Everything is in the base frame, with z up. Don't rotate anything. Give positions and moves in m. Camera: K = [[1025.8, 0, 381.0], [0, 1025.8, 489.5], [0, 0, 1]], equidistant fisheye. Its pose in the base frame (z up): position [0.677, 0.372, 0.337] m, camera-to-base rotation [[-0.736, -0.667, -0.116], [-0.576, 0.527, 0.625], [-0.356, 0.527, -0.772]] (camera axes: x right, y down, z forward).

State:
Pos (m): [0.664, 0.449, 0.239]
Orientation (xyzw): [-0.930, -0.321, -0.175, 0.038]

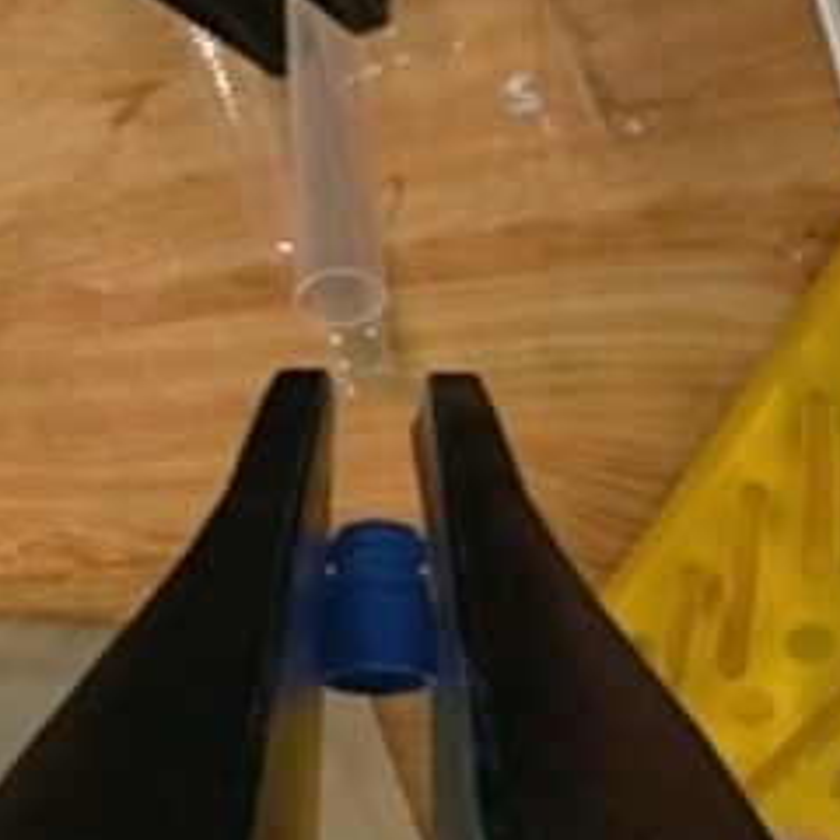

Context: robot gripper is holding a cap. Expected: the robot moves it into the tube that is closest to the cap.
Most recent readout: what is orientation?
[-0.930, -0.321, -0.175, 0.038]
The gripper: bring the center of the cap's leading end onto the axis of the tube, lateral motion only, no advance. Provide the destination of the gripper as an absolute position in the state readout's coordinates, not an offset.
[0.664, 0.454, 0.238]
